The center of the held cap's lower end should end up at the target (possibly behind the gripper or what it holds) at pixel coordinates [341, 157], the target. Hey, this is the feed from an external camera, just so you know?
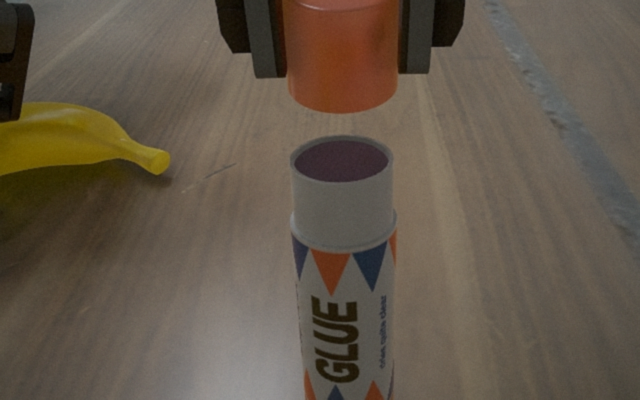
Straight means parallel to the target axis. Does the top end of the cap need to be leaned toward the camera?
No
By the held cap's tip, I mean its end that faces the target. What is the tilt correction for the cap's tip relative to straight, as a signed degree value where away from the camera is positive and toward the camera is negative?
-8°
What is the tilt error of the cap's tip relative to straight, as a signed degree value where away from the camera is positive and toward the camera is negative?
+8°
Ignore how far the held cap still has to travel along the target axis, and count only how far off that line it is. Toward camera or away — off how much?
16 mm away from the camera.
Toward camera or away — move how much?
16 mm toward the camera.
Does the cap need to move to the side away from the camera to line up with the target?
No
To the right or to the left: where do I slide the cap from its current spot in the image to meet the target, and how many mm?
To the left, 1 mm
